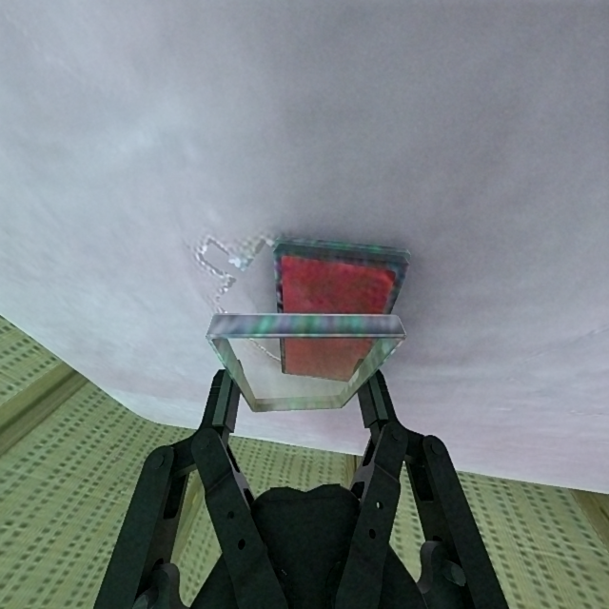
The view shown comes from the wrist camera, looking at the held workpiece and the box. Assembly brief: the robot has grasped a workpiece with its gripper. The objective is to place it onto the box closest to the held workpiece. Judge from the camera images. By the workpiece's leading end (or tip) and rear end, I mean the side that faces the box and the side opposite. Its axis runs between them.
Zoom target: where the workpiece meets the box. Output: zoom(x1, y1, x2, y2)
zoom(160, 140, 490, 470)
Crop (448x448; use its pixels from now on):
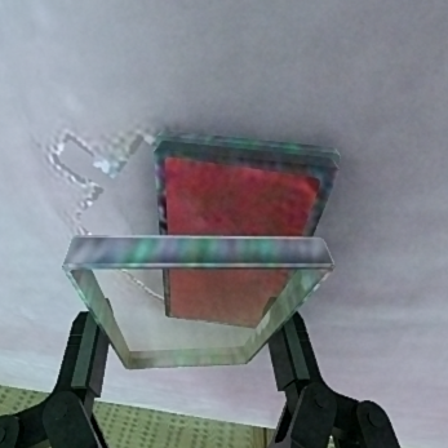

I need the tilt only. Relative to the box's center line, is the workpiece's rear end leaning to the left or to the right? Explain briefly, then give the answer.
Leading end at [192, 314]
10 mm back along its center line: [192, 335]
If it were straight, that would be at [187, 333]
The difference has a component of 4.9 px to the right
At about 2.15 px/mm, that's 4.9 / 2.15 = 2.3 mm
Its rear end leans asin(2.3 / 10) = 13° that way, so its leading end points to the left
So: right

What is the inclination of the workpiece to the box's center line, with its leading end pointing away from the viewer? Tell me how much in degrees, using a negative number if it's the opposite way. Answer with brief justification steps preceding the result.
Leading end at [192, 314]
10 mm back along its center line: [192, 335]
If it were straight, that would be at [187, 333]
The difference has a component of 2.3 px away from the viewer
At about 1.13 px/mm, that's 2.3 / 1.13 = 2.0 mm
Its rear end leans asin(2.0 / 10) = 12° that way, so its leading end points toward the viewer
So: -12

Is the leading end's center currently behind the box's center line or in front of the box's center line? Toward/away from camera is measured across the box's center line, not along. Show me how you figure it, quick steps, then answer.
Leading end at [192, 314], box at [227, 264]
Gap along the axis ≈ 28.0 mm
Pushed straight on, it lands at [201, 272]
Its miss has a component of 13.1 px away from the viewer
Scale that way ≈ 1.23 px/mm
Offset = 13.1 / 1.23 = 10.7 mm
So: behind

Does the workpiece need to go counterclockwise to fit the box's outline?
Yes

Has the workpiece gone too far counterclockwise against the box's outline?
No

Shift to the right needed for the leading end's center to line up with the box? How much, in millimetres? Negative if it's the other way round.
+13.4

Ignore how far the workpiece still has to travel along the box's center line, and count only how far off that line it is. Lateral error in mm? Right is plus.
-13.4 mm

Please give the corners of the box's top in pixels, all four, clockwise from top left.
[151, 147], [342, 167], [274, 336], [164, 316]

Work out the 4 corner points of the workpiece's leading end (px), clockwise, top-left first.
[68, 234], [327, 236], [245, 349], [126, 352]

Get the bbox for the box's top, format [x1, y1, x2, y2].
[151, 147, 342, 336]

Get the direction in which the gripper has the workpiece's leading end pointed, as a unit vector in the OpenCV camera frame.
[-0.04, -0.77, 0.64]

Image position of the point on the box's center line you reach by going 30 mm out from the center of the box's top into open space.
[221, 311]
